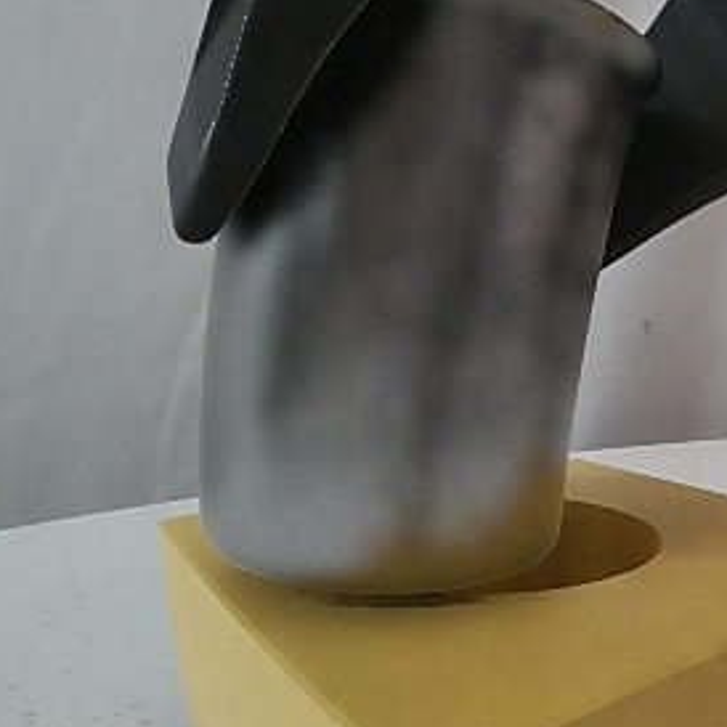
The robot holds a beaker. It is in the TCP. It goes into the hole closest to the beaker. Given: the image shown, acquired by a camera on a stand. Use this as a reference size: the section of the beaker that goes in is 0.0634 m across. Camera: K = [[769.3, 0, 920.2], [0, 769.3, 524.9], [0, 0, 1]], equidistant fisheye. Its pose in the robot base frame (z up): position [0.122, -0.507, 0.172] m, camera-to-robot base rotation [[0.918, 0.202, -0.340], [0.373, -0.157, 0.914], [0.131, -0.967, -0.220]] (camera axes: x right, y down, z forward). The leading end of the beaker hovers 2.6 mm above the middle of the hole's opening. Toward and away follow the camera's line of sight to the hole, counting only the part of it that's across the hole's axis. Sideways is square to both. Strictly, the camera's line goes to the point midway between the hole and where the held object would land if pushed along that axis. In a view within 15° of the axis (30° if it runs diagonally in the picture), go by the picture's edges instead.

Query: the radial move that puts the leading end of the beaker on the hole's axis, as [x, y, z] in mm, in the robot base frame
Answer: [3.1, 22.2, 0.0]

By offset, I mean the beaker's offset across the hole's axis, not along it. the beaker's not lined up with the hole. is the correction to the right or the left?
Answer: to the right

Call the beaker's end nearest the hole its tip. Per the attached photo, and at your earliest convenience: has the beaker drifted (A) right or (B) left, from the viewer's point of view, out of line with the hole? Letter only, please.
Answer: B

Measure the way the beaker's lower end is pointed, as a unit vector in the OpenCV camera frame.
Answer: [-0.19, 0.97, 0.18]

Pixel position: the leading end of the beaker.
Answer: [379, 536]

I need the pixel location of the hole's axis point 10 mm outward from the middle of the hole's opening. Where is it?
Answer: [491, 479]

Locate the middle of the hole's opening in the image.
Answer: [491, 533]

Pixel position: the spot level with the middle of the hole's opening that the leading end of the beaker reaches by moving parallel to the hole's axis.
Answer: [380, 552]

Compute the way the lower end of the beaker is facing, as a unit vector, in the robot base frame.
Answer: [-0.04, -0.06, -1.00]

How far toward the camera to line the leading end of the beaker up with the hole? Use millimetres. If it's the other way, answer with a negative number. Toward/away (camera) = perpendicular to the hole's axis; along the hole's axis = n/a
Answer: -9

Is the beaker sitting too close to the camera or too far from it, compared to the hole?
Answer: Too close

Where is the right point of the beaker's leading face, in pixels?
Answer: [550, 543]

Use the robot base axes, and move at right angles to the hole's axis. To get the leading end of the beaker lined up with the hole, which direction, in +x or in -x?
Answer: +x

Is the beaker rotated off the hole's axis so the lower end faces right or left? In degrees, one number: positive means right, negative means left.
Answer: -4

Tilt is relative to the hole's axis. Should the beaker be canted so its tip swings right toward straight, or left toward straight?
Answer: Right

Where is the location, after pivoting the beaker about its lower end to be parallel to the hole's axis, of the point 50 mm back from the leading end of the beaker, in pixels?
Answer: [392, 222]

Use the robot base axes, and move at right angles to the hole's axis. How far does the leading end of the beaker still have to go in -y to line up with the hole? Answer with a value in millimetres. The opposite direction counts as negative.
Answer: -22
